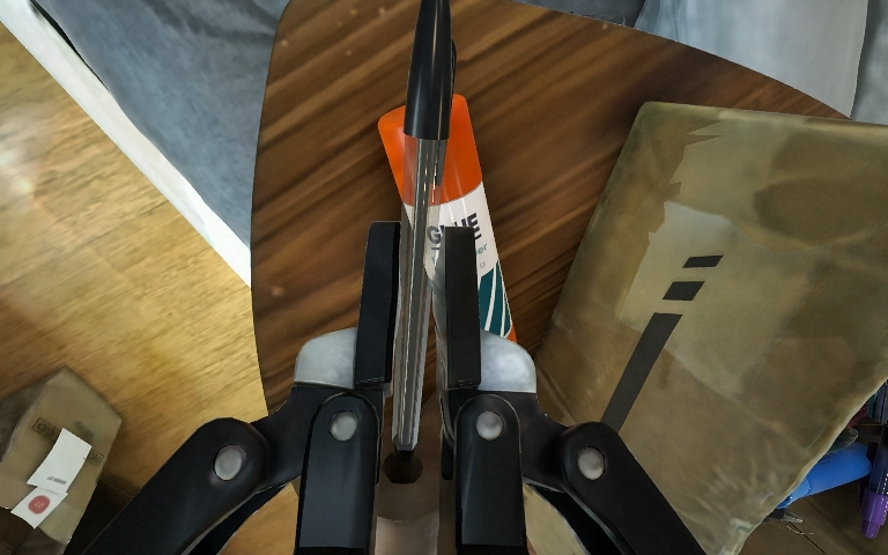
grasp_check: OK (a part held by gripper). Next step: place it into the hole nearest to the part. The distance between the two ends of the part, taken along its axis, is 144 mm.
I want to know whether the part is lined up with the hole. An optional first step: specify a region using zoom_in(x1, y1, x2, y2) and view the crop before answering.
zoom_in(340, 370, 480, 510)
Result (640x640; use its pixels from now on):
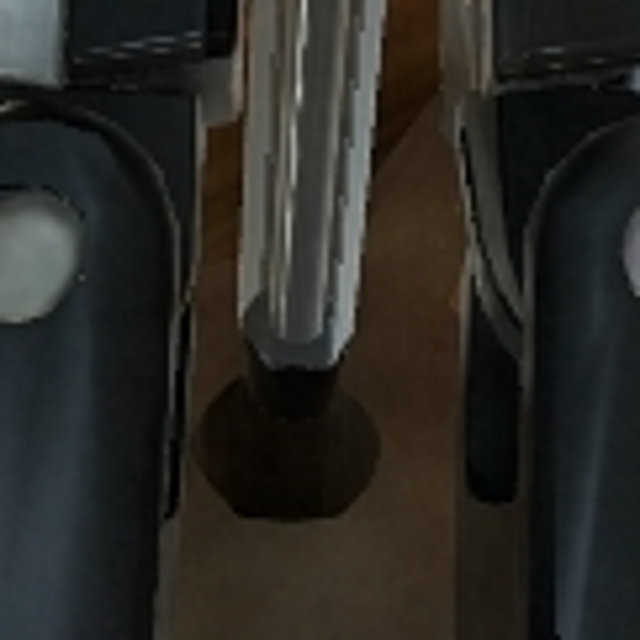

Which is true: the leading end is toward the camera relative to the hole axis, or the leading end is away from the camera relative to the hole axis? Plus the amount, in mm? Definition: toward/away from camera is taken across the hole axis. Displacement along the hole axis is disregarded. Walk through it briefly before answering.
Leading end at (291, 392), hole at (285, 444)
Gap along the axis ≈ 1.1 mm
Pushed straight in, it lands at (290, 402)
Its miss has a component of 42.9 px away from the camera
Scale that way ≈ 10.69 px/mm
Offset = 42.9 / 10.69 = 4.0 mm
Answer: 4.0 mm away

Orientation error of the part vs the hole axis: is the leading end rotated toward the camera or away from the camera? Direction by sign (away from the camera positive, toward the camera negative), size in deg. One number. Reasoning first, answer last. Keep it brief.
If it were straight, the part would be seen about 40° from end-on
It's seen about 33° from end-on
Its tail end leans 40 - 33 = 7° toward the camera, so its leading end points away from the camera
Answer: 7

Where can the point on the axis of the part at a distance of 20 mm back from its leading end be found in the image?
(303, 234)

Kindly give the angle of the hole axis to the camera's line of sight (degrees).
38

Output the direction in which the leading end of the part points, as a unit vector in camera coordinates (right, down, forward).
[-0.10, 0.83, 0.55]

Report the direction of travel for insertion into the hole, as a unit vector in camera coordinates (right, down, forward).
[-0.09, 0.89, 0.44]
